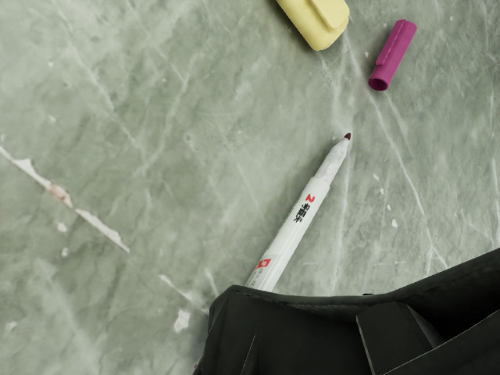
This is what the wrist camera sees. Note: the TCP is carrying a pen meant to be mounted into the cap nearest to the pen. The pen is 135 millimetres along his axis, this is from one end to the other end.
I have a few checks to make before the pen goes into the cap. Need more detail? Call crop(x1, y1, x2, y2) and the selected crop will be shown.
crop(280, 10, 460, 190)
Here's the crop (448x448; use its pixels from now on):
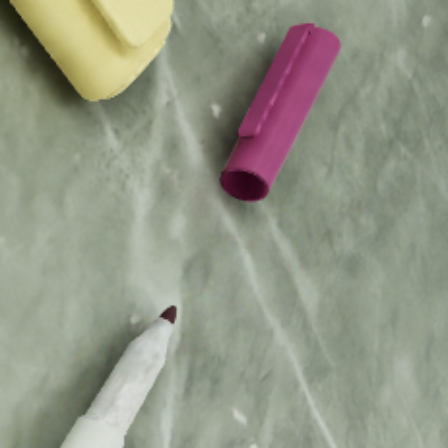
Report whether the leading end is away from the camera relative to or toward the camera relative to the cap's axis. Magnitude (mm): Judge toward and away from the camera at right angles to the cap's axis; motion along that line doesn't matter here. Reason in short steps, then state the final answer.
Leading end at (174,306), cap at (243,185)
Gap along the axis ≈ 32.8 mm
Pushed straight in, it lands at (236,181)
Its miss has a component of 0.7 px toward the camera
Scale that way ≈ 2.95 px/mm
Offset = 0.7 / 2.95 = 0.2 mm
Answer: Toward, 0.2 mm
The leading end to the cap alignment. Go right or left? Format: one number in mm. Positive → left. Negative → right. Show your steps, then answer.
Leading end at (174,306), cap at (243,185)
Gap along the axis ≈ 32.8 mm
Pushed straight in, it lands at (236,181)
Its miss has a component of 8.1 px left
Scale that way ≈ 4.73 px/mm
Offset = 8.1 / 4.73 = 1.7 mm
Answer: -1.7
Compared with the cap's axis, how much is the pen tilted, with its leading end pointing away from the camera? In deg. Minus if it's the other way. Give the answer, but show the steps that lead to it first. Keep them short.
If it were straight, the pen would be seen about 62° from end-on
It's seen about 50° from end-on
Its rear end leans 62 - 50 = 12° toward the camera, so its leading end points away from the camera
Answer: +12
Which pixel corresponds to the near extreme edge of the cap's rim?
(250,172)
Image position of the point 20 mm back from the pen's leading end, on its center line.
(133,375)
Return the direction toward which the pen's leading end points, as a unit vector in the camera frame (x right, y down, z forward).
[0.52, -0.75, 0.41]
